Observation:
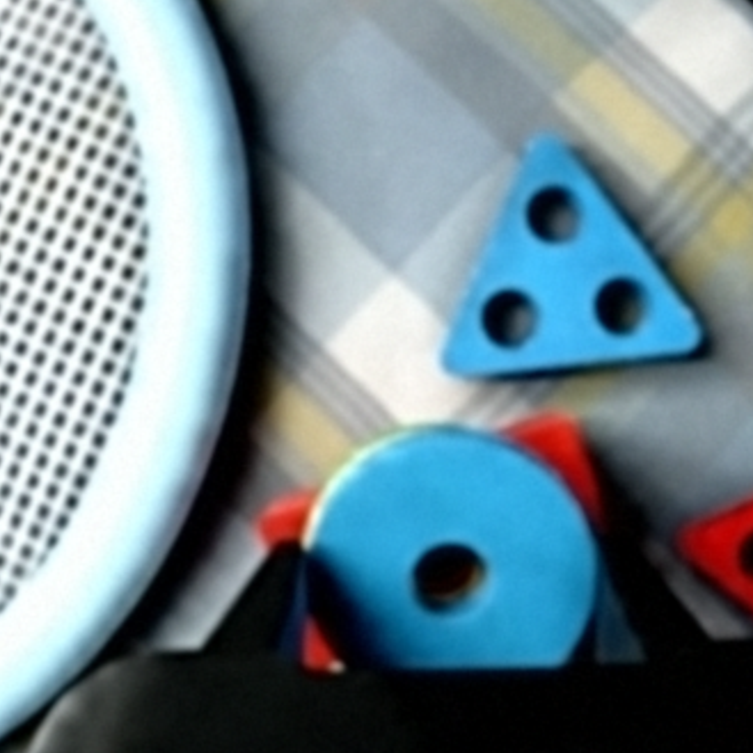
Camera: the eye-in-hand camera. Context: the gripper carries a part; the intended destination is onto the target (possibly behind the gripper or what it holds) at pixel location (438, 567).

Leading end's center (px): (450, 564)
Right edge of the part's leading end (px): (590, 563)
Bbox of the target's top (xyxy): [304, 432, 574, 697]
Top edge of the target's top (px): (438, 429)
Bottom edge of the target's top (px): (438, 698)
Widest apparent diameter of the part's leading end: 281 px
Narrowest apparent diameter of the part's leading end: 262 px
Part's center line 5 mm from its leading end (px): (451, 575)
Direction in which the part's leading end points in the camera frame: [-0.01, -0.26, 0.97]

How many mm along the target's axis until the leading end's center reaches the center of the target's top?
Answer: Unclear when looking along the axis: roughly 0 to 12 mm. A look from the side would help.
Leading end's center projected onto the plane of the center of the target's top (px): (449, 557)
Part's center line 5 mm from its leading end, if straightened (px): (450, 570)

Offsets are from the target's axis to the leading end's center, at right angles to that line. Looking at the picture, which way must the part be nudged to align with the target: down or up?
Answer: Down

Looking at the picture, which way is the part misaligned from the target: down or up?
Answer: Up

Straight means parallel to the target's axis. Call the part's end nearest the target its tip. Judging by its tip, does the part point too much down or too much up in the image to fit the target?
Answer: up
